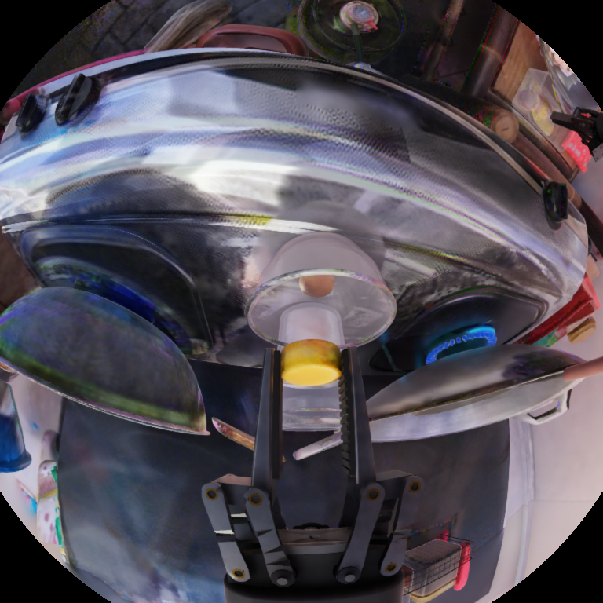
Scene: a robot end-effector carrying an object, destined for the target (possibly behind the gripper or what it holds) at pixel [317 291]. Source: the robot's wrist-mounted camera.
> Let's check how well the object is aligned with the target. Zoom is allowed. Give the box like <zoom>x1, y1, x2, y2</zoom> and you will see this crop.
<zoom>220, 240, 400, 420</zoom>
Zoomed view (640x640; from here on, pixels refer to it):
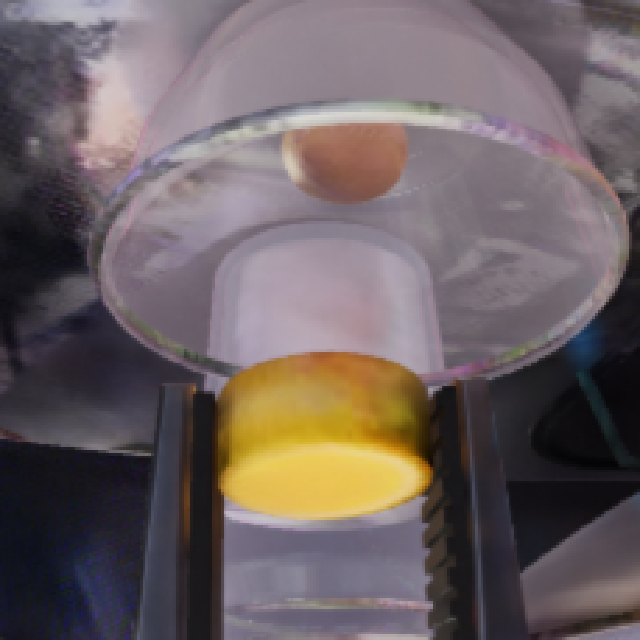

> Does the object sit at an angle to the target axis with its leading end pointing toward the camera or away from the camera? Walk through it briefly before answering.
Leading end at (322, 400)
10 mm back along its center line: (323, 460)
If it were straight, that would be at (322, 462)
The difference has a component of 1.9 px toward the camera
At about 2.1 px/mm, that's 1.9 / 2.1 = 0.9 mm
Its back end leans asin(0.9 / 10) = 5° that way, so its leading end points away from the camera
=> Away

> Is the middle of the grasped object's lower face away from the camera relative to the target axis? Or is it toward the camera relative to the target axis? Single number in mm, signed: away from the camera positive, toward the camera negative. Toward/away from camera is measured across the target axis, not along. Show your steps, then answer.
Leading end at (322, 400), target at (347, 181)
Gap along the axis ≈ 46.4 mm
Pushed straight on, it lands at (321, 157)
Its miss has a component of 23.9 px toward the camera
Scale that way ≈ 3.31 px/mm
Offset = 23.9 / 3.31 = 7.2 mm
=> -7.2
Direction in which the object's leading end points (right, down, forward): [0.01, -0.77, 0.63]
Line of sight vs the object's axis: 63°
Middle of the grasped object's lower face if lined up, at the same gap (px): (353, 416)
